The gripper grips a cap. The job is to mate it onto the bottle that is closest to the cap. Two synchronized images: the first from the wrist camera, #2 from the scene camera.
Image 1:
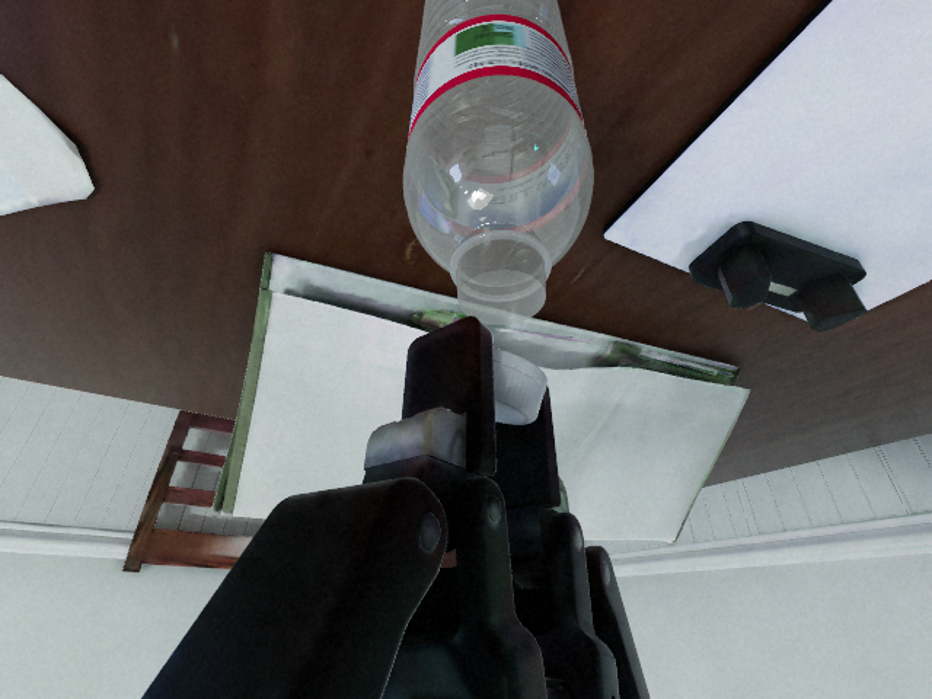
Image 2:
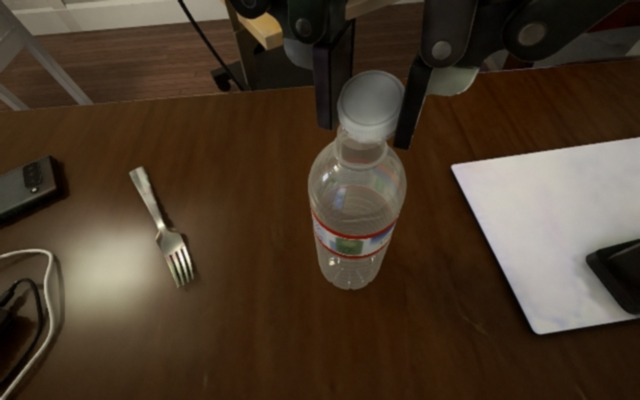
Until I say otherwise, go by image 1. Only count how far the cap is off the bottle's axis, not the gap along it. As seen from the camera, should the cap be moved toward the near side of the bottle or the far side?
near
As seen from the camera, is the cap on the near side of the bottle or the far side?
far
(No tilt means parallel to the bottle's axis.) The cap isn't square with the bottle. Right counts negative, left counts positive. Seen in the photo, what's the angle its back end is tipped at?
18°
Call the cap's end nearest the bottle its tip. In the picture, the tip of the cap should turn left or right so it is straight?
left
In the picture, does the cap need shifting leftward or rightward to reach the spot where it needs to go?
It needs shifting rightward.
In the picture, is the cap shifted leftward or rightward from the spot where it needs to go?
It's shifted leftward.
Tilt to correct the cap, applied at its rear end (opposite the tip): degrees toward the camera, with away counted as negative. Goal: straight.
9°
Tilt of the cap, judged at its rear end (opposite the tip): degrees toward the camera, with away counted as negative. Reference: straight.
-9°
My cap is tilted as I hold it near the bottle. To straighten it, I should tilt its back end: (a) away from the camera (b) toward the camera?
b
